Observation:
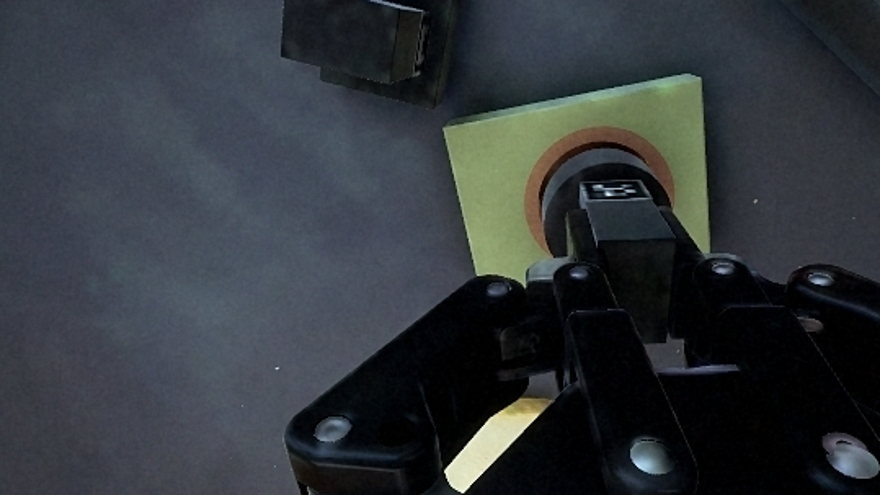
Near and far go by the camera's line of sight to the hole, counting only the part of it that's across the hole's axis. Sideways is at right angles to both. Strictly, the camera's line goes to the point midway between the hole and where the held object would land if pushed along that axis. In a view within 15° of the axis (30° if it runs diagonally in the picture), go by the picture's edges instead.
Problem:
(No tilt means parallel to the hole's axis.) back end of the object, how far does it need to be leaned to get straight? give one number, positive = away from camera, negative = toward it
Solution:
-3°

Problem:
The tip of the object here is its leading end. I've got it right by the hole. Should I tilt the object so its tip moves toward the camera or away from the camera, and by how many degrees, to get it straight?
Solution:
Tip away from the camera, 3°
